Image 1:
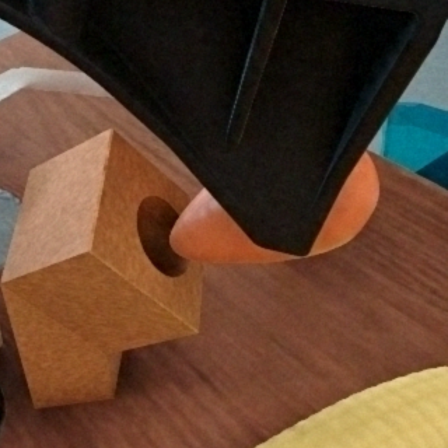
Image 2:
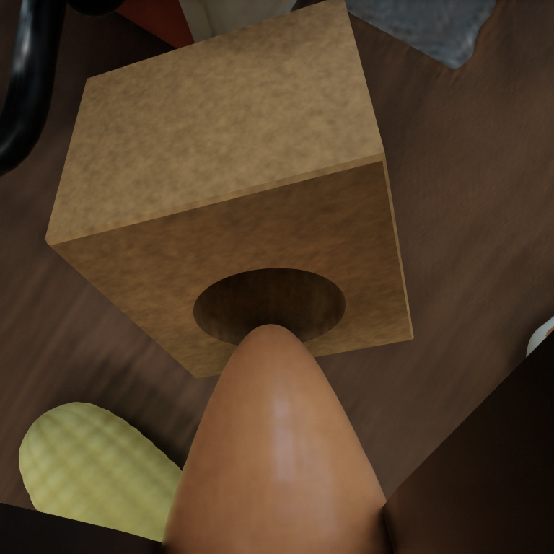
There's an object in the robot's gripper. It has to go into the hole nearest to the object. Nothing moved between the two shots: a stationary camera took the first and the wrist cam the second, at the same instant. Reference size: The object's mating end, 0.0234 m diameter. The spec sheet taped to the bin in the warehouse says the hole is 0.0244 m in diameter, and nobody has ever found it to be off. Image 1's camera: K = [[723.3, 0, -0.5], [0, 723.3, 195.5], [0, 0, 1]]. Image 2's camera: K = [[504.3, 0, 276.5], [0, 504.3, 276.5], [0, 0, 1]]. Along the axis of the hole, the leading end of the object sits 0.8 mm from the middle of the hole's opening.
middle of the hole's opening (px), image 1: [164, 235]
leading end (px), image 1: [174, 245]
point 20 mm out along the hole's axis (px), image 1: [224, 214]
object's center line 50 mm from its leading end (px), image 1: [336, 177]
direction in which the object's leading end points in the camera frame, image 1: [-0.60, 0.37, 0.71]
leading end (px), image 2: [269, 329]
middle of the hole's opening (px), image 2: [270, 312]
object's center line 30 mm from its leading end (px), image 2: [280, 526]
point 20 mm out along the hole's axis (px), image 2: [278, 438]
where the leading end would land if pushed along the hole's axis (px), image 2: [269, 324]
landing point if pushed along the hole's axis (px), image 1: [171, 246]
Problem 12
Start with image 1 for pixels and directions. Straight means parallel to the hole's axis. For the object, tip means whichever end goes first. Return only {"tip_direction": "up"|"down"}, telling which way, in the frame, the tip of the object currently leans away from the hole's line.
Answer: {"tip_direction": "down"}
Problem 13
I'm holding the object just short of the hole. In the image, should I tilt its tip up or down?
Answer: Up
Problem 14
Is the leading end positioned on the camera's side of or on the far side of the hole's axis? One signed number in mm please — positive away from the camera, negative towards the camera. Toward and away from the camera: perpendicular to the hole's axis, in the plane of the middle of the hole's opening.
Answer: 2
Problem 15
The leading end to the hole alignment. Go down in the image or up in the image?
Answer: up
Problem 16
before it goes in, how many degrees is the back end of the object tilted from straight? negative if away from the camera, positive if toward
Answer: +2.2°
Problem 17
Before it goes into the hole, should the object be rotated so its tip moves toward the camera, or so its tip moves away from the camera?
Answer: It should be rotated so its tip moves toward the camera.
